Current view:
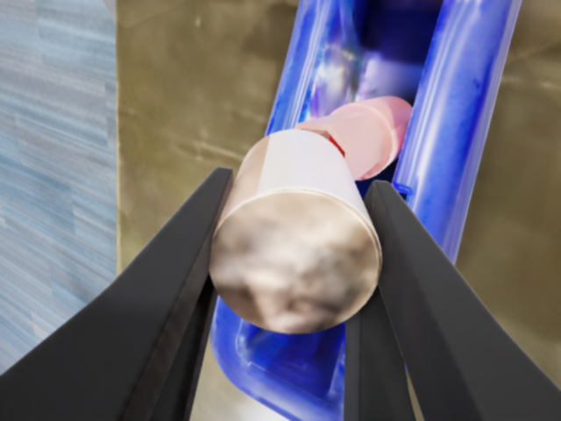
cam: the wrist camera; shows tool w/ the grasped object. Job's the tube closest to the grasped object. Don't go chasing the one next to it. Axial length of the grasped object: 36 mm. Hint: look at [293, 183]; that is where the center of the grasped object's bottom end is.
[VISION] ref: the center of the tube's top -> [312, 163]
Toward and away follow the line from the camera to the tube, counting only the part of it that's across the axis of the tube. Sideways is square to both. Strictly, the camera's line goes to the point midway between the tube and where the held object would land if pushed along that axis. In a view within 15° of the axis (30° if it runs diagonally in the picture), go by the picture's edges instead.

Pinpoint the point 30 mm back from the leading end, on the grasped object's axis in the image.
[294, 249]
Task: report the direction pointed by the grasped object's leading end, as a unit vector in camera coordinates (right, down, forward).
[0.03, -0.42, 0.90]
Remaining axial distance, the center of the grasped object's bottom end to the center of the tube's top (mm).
8 mm
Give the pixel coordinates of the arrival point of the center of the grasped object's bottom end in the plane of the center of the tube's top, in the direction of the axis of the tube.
[308, 175]
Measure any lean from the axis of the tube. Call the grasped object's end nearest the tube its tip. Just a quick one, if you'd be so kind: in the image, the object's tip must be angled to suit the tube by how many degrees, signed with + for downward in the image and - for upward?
+18°
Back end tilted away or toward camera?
toward
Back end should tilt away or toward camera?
away
